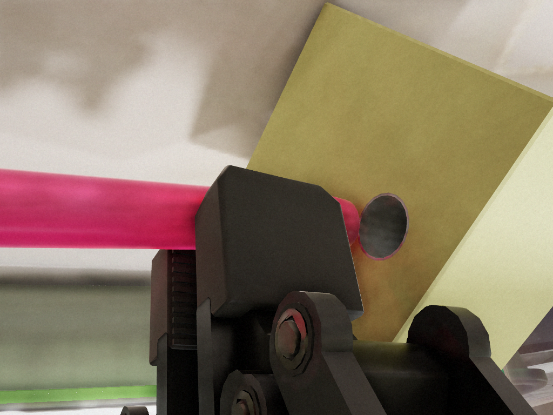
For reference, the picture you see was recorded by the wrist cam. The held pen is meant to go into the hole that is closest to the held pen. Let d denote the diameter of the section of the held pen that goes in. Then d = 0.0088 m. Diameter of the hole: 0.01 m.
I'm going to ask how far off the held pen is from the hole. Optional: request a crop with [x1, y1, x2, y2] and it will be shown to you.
[280, 140, 450, 310]
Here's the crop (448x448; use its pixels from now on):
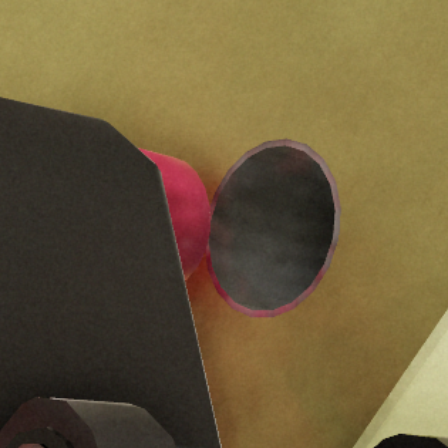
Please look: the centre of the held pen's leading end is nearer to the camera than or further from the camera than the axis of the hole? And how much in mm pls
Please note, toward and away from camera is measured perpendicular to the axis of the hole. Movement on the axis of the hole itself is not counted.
Further, 6.3 mm
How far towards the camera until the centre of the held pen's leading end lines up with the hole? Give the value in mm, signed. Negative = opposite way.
6.3
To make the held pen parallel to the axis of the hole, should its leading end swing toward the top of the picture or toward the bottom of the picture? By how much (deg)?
Down, 8.3°
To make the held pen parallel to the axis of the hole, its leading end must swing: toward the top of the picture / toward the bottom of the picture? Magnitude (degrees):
Down, 8.3°
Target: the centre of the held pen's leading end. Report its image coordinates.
[181, 222]
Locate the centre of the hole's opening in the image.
[268, 227]
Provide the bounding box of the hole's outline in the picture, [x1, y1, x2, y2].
[209, 146, 334, 310]
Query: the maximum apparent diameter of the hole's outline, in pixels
167 px
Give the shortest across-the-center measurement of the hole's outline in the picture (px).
122 px
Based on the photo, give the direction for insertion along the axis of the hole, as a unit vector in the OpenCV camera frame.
[0.81, 0.20, 0.55]
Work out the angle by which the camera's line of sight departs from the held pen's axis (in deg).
48.7°
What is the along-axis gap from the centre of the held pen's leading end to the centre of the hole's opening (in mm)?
1.2 mm
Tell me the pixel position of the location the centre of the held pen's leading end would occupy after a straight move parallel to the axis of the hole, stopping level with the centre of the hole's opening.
[195, 225]
